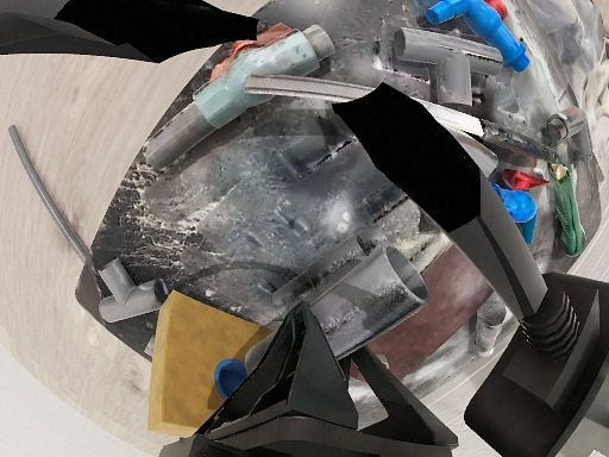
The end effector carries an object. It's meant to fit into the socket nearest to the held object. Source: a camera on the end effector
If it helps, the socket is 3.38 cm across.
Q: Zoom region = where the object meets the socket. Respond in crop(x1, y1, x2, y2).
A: crop(160, 157, 460, 457)
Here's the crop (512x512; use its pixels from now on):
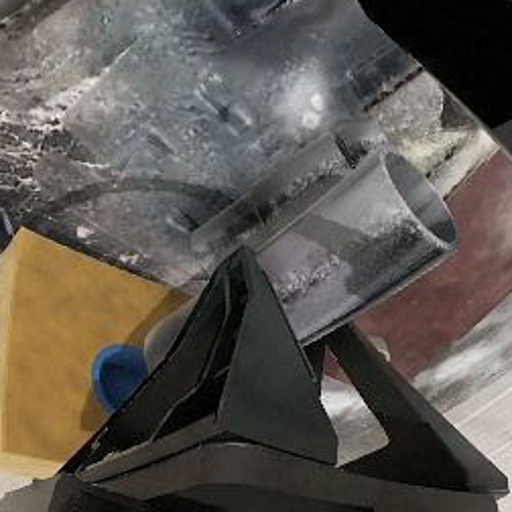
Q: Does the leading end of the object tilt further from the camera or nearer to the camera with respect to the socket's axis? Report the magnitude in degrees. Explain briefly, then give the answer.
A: If it were straight, the object would be seen about 49° from end-on
It's seen about 38° from end-on
Its tail end leans 49 - 38 = 11° nearer to the camera, so its leading end points further from the camera
Answer: 11° further
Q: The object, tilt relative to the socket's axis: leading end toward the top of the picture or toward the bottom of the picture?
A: up
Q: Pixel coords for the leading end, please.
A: (181, 359)
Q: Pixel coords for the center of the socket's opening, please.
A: (134, 386)
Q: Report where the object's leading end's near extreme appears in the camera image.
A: (152, 378)
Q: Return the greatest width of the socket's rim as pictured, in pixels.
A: 80
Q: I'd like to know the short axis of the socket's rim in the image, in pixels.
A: 57
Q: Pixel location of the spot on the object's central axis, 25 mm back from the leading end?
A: (221, 335)
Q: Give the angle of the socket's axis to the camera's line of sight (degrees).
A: 42
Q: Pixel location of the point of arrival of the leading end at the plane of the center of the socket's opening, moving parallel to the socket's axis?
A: (131, 392)
